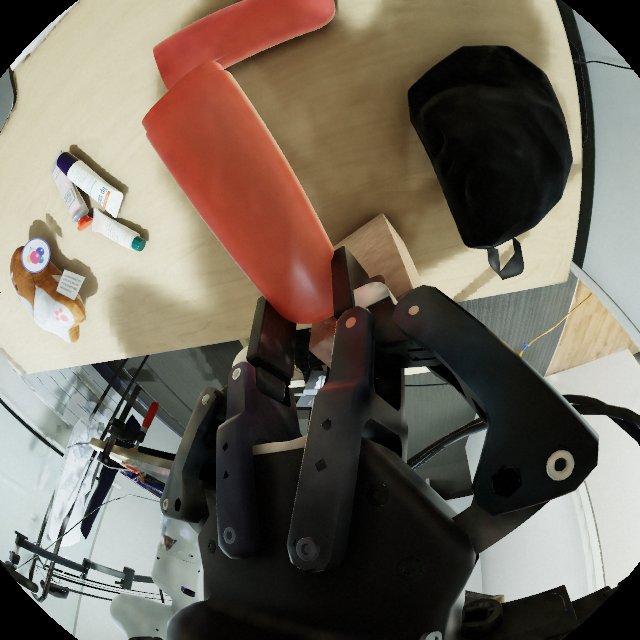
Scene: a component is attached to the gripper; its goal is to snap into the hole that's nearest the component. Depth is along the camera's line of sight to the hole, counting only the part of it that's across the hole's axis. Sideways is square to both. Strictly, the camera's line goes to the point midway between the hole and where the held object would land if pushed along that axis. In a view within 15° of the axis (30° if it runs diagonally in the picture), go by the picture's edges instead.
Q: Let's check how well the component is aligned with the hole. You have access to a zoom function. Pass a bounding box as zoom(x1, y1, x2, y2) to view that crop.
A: zoom(150, 70, 500, 420)
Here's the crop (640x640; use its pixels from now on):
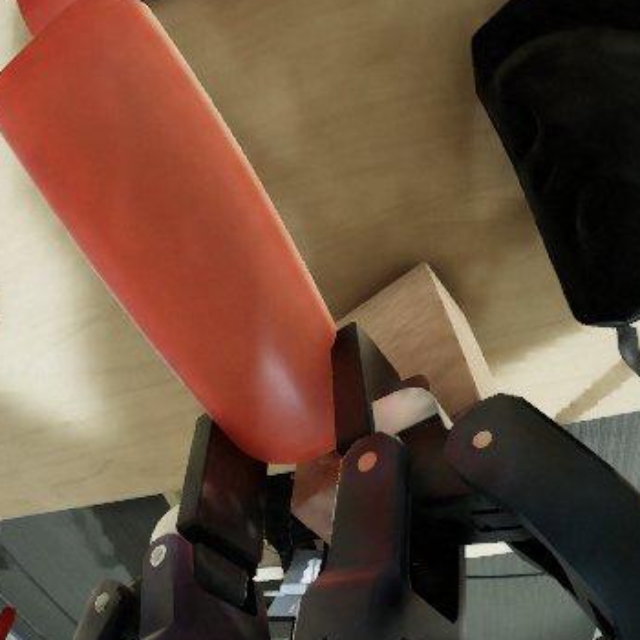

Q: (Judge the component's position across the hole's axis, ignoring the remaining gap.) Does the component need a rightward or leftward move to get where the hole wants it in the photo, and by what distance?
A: Rightward, 14.4 mm

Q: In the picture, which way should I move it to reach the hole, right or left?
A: right

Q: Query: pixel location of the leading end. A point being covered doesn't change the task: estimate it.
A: (320, 448)

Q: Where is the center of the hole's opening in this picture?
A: (371, 419)

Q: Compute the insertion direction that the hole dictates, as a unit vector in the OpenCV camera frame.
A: [0.65, 0.61, 0.45]

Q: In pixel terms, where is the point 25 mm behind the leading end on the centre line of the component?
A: (269, 370)

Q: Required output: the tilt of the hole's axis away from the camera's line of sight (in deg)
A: 61.7

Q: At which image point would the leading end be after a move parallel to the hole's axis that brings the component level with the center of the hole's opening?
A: (326, 454)

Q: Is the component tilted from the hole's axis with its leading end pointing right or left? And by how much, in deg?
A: 11.5° left

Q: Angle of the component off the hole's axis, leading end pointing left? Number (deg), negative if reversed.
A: 11.5
